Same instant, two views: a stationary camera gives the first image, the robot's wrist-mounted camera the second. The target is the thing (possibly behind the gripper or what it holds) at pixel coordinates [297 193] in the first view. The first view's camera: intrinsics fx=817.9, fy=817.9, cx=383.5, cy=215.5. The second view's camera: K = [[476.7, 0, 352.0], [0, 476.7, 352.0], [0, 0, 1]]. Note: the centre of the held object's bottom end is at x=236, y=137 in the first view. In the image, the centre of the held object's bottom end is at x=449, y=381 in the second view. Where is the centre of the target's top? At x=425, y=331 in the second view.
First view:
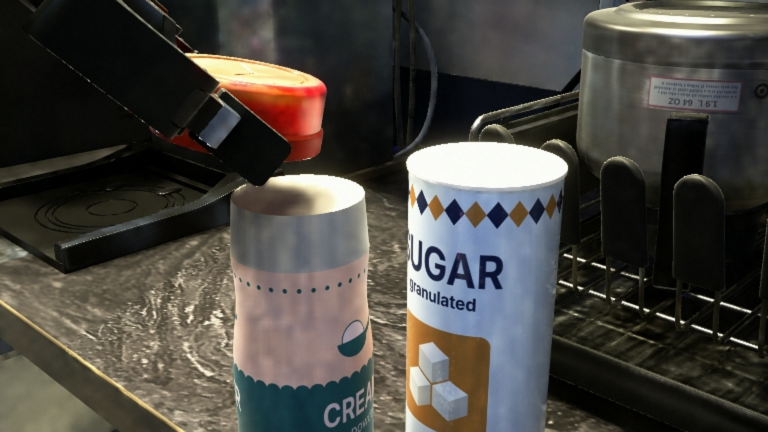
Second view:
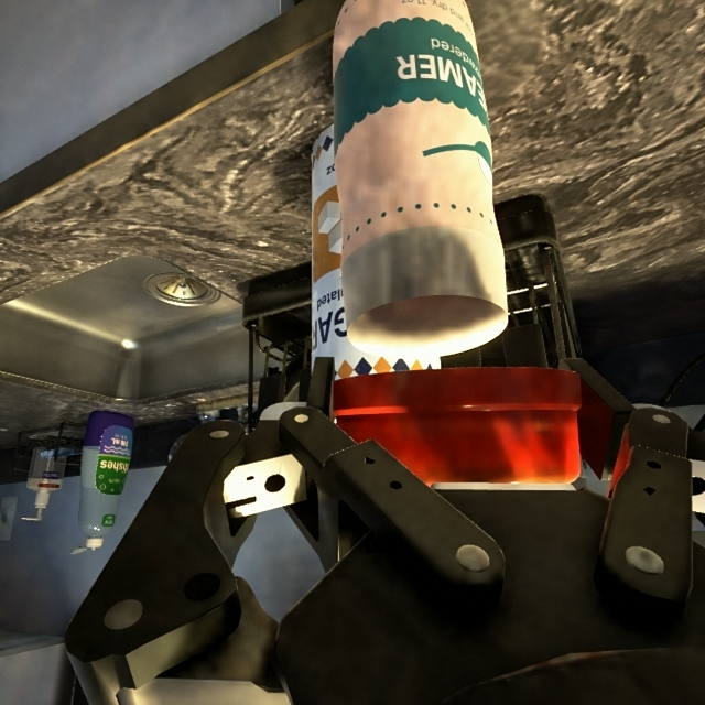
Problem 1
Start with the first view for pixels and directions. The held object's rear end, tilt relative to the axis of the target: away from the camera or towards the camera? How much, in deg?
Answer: Away, 1 degree
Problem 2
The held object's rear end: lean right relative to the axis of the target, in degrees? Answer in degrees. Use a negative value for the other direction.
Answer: +11
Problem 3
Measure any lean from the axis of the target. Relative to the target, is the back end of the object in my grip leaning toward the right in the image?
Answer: Yes
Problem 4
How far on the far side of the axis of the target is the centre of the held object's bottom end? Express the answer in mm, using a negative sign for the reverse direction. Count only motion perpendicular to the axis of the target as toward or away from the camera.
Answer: -3.4
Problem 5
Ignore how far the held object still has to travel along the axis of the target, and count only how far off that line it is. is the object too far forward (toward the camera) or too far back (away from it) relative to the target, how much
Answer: too far forward, 3.4 mm
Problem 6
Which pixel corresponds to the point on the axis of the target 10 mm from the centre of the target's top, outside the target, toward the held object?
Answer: x=297, y=172
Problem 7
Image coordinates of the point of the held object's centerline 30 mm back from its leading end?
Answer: x=244, y=70
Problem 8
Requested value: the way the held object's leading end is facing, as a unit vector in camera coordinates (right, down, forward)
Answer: [-0.18, 0.94, 0.29]
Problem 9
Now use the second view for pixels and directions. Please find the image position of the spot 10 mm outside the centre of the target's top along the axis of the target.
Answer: x=427, y=355
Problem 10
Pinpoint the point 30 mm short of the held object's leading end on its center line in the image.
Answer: x=453, y=477
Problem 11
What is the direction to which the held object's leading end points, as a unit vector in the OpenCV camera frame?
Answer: [-0.02, -0.99, 0.16]
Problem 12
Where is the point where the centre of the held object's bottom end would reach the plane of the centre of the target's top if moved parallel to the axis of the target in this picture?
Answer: x=441, y=301
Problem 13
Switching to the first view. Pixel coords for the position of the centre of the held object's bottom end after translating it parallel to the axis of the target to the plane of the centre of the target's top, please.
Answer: x=239, y=197
